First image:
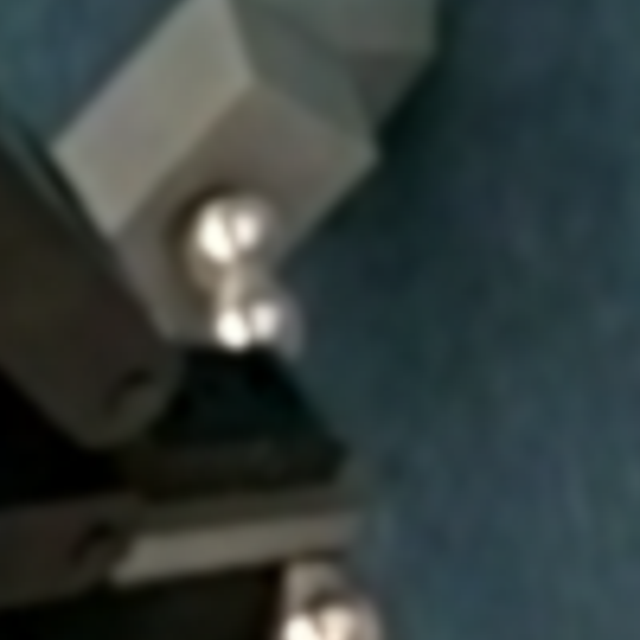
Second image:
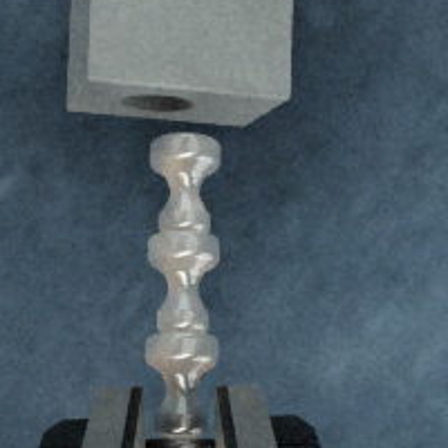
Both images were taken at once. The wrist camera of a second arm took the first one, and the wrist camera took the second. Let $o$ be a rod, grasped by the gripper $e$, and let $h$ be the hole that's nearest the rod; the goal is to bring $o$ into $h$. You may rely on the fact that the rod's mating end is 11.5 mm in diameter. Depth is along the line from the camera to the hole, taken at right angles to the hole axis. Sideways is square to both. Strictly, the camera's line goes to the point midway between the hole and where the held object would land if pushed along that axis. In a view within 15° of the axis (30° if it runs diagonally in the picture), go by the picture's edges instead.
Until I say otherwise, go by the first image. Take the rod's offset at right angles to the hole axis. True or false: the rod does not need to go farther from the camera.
False
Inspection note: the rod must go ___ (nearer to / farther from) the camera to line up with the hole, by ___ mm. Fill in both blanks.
Farther from, 4.0 mm
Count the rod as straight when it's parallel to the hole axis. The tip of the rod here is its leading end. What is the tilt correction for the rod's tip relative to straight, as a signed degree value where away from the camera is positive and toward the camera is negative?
-6°
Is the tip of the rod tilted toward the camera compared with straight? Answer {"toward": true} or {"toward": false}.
{"toward": false}
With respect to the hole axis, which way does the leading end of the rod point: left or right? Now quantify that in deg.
right, 5°
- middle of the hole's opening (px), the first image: [207, 230]
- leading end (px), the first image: [233, 234]
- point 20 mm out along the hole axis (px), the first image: [244, 346]
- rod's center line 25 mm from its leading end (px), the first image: [261, 374]
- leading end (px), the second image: [185, 142]
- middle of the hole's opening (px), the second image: [157, 103]
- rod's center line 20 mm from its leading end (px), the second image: [183, 261]
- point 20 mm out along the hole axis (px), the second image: [153, 223]
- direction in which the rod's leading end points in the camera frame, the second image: [0.00, -0.98, 0.20]
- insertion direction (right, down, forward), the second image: [0.03, -1.00, 0.07]
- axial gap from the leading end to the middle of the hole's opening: 0.0064 m
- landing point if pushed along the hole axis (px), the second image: [186, 103]
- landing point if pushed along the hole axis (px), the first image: [221, 197]
